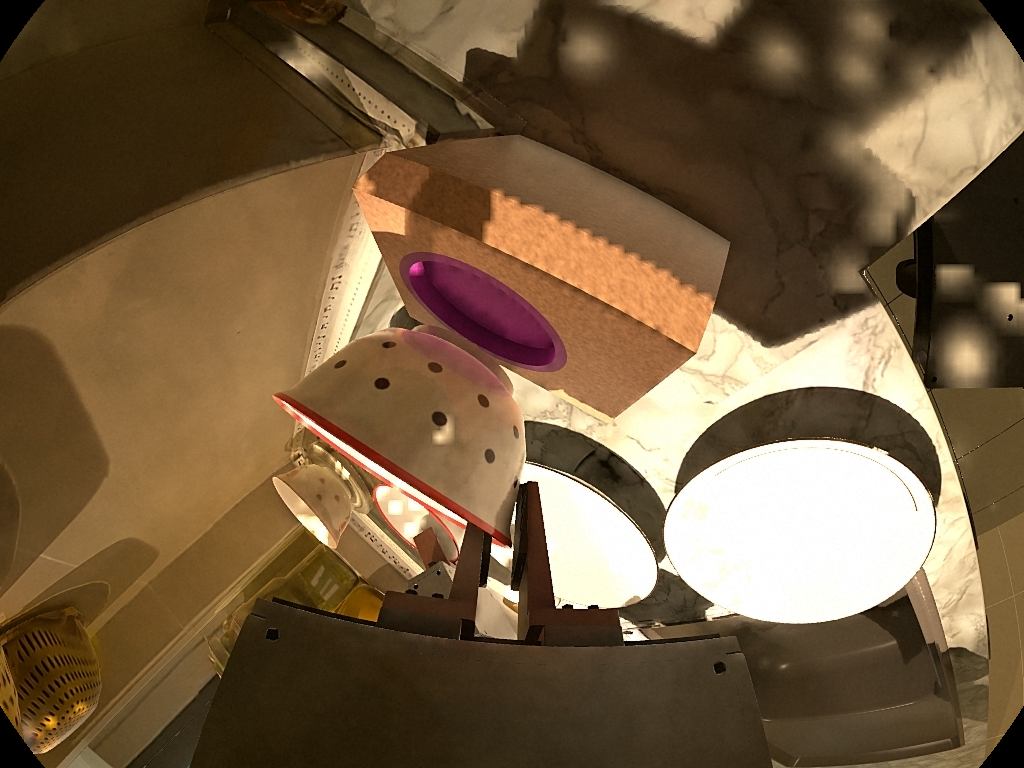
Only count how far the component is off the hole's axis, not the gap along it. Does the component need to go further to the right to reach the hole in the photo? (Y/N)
N
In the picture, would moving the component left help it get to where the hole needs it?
Yes
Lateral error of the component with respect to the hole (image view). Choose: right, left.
Right
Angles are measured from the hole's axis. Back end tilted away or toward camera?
toward
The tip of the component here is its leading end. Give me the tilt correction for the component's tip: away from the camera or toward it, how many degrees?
Toward the camera, 8°
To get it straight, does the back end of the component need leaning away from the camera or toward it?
Away from the camera
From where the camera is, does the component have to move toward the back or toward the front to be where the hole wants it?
front
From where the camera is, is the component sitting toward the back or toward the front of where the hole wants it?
back
